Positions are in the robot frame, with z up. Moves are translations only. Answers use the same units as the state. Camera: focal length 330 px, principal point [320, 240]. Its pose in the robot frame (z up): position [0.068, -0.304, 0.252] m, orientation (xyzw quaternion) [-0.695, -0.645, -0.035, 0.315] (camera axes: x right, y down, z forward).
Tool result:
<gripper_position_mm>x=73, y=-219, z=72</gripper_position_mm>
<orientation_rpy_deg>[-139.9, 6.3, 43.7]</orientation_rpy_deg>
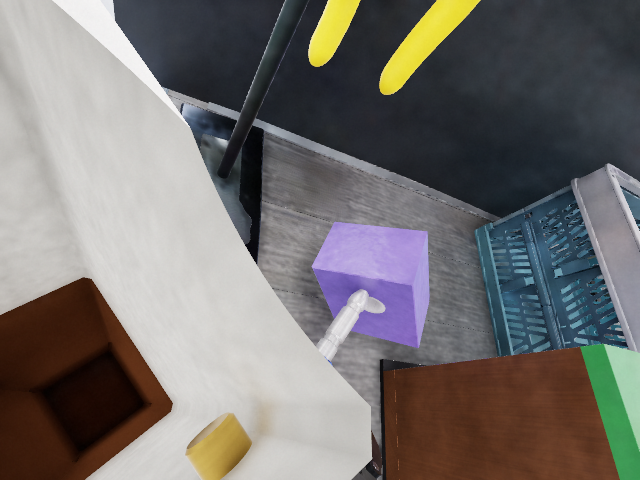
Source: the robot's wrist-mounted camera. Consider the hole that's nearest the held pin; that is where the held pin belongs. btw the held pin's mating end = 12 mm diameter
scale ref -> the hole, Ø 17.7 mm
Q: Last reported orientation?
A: [-139.9, 6.3, 43.7]
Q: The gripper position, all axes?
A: x=73, y=-219, z=72
